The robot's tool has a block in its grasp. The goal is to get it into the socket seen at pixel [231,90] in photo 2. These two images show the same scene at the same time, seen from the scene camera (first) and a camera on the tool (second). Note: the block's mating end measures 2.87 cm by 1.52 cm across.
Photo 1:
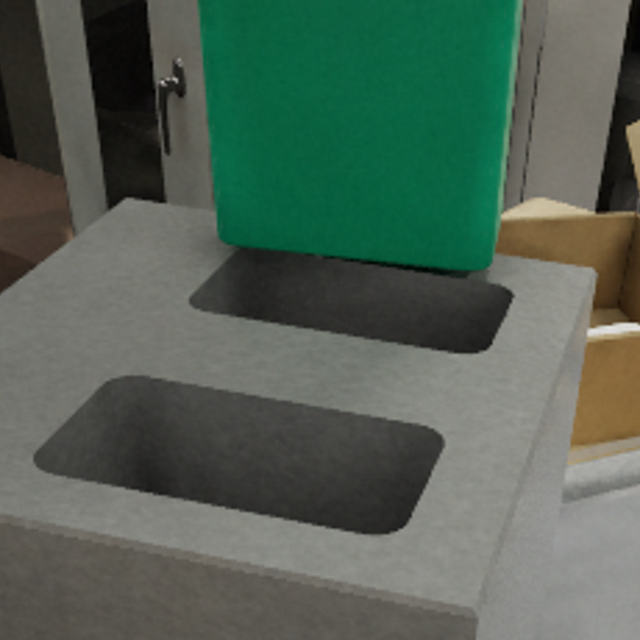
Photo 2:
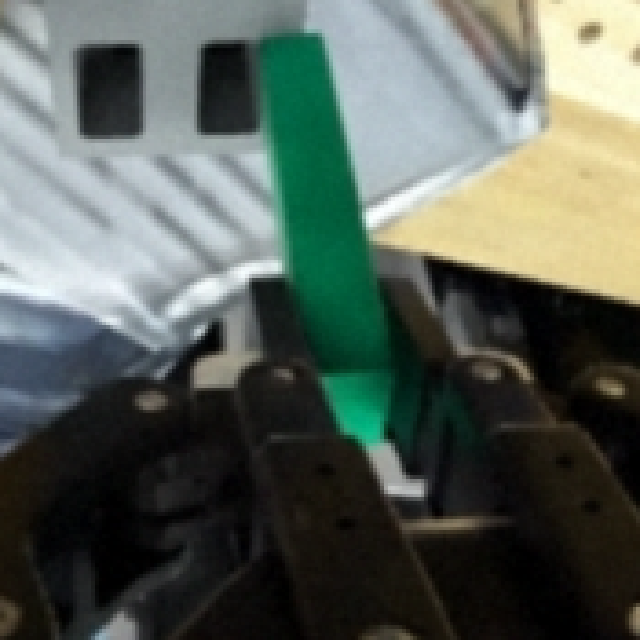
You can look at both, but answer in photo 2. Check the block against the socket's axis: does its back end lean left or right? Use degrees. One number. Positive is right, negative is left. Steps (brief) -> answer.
Leading end at (292, 80)
50 mm back along its center line: (319, 242)
If it were straight, that would be at (329, 241)
The difference has a component of 9.2 px left
At about 4.96 px/mm, that's 9.2 / 4.96 = 1.9 mm
Its back end leans asin(1.9 / 50) = 2° that way, so its leading end points right
Final answer: -2
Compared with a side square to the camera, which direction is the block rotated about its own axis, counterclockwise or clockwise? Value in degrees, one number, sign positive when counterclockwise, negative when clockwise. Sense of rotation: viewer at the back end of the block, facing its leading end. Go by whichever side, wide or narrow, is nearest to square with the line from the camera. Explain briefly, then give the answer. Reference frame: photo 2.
Across its leading end, its midline runs from (260, 83) to (323, 78)
Square to the camera, that would run from (261, 86) to (323, 75)
So it's rolled about 7° clockwise
Final answer: -7
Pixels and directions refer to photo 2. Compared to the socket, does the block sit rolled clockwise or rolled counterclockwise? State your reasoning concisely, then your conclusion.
Across its leading end, its midline runs from (260, 83) to (323, 78)
Matched to the socket, that would run from (260, 80) to (323, 81)
So it's rolled about 7° counterclockwise
Final answer: counterclockwise
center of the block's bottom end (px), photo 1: (363, 229)
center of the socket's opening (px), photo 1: (354, 297)
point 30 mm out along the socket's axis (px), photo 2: (245, 180)
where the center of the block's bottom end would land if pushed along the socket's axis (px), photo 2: (291, 78)
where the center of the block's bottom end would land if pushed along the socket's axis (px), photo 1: (362, 238)
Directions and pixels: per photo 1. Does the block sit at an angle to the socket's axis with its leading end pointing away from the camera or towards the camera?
away
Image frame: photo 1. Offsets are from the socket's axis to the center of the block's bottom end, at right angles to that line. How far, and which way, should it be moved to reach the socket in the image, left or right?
0.8 mm left
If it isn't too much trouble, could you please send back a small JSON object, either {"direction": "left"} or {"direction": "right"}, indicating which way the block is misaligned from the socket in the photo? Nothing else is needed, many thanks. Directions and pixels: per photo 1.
{"direction": "right"}
